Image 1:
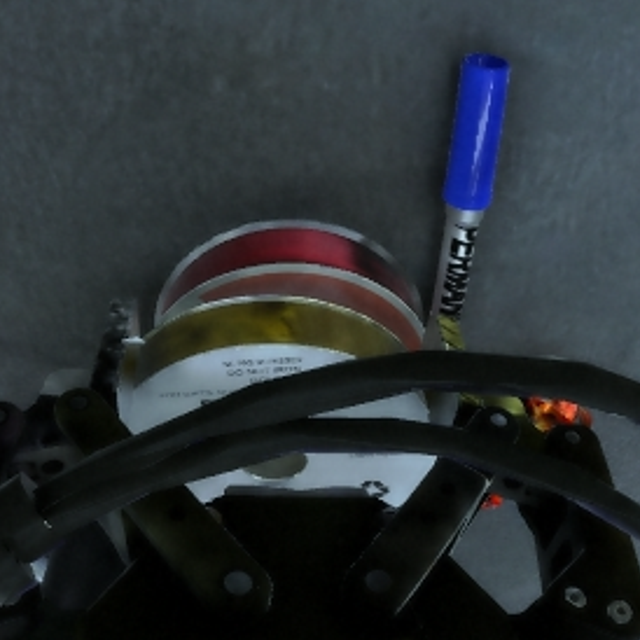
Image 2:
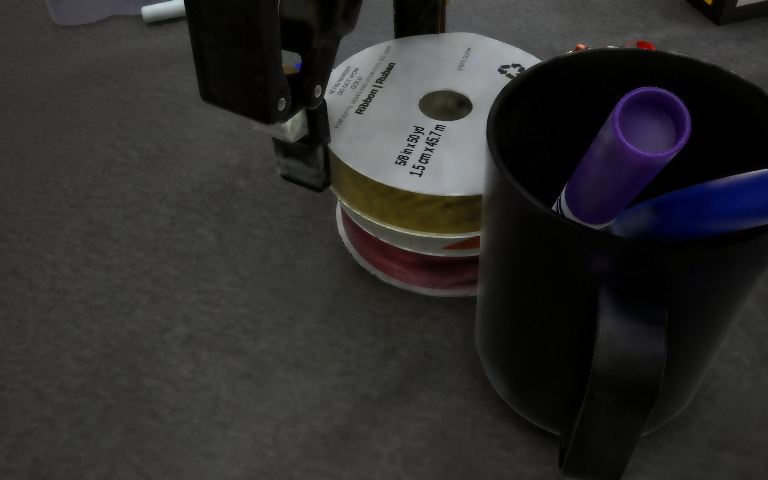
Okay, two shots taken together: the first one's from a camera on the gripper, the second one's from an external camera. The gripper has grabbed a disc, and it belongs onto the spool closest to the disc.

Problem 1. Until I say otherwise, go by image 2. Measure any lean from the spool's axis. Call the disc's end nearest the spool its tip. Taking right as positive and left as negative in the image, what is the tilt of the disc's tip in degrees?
-2°
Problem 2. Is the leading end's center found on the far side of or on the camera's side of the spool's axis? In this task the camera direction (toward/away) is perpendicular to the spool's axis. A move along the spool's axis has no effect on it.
Camera's side
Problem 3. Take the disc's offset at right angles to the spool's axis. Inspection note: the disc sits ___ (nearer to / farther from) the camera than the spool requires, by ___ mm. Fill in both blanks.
Nearer to, 4.6 mm
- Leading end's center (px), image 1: (271, 410)
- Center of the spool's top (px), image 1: (288, 384)
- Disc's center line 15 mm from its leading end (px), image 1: (270, 447)
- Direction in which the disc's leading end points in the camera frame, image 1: [0.01, -0.59, 0.80]
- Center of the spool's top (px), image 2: (449, 165)
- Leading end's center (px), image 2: (441, 148)
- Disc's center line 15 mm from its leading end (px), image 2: (444, 118)
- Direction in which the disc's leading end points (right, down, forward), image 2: [0.00, 0.68, 0.73]
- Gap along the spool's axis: 13.2 mm
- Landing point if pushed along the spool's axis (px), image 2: (441, 173)
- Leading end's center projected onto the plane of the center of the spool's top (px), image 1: (272, 381)
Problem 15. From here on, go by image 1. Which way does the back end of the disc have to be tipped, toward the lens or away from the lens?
Toward the lens
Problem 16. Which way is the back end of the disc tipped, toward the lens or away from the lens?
Away from the lens
